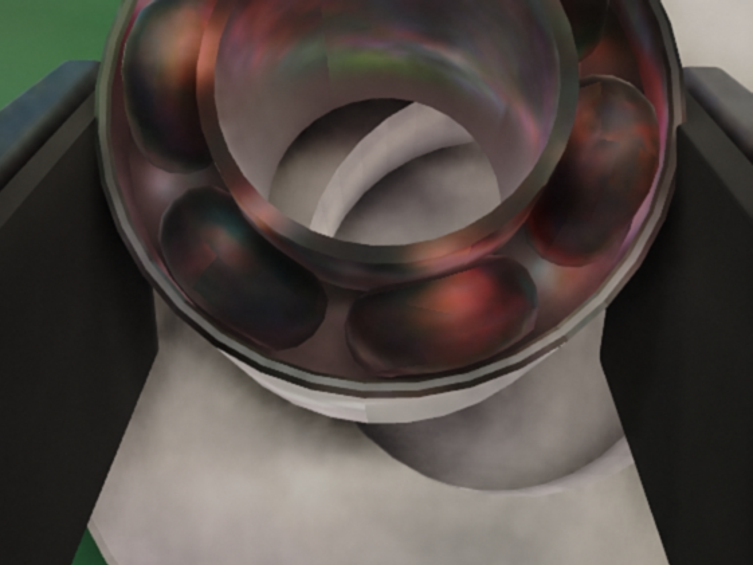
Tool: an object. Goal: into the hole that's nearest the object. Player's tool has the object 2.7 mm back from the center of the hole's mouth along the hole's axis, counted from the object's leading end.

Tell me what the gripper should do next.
Shift the object 13.9 mm to the right and 7.2 mm toward the bottom of the picture. Then push it straight in.

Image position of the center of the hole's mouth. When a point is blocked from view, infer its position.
(512, 282)

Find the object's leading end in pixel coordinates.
(383, 212)

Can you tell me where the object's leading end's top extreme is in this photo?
(381, 14)

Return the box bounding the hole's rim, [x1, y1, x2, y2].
[301, 80, 726, 496]

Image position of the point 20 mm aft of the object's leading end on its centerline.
(384, 153)

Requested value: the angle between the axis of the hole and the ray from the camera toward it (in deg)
12

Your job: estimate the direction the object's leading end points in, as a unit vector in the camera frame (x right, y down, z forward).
[0.05, 0.16, 0.99]

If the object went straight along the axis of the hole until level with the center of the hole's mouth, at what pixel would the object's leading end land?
(383, 218)
